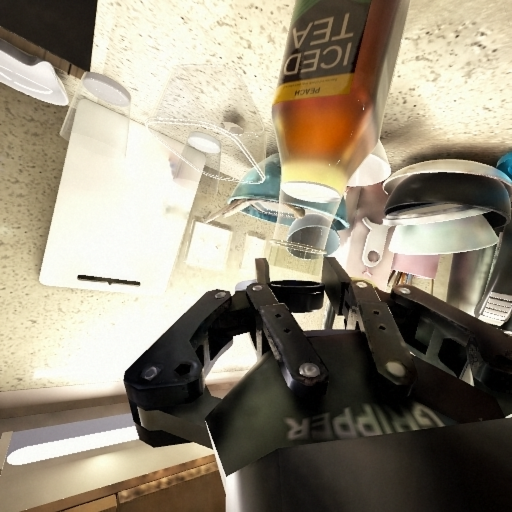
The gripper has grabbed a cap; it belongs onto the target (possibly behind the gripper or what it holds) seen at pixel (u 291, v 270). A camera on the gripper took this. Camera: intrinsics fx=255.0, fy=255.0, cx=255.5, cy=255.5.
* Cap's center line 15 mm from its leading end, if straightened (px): (289, 305)
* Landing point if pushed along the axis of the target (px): (296, 271)
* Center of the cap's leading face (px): (294, 283)
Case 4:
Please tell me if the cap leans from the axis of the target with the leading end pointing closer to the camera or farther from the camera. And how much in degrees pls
Closer, 3°
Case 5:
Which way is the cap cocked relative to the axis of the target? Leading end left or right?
Left
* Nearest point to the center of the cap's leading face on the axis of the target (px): (289, 282)
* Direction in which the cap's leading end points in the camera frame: [0.01, -1.00, -0.01]
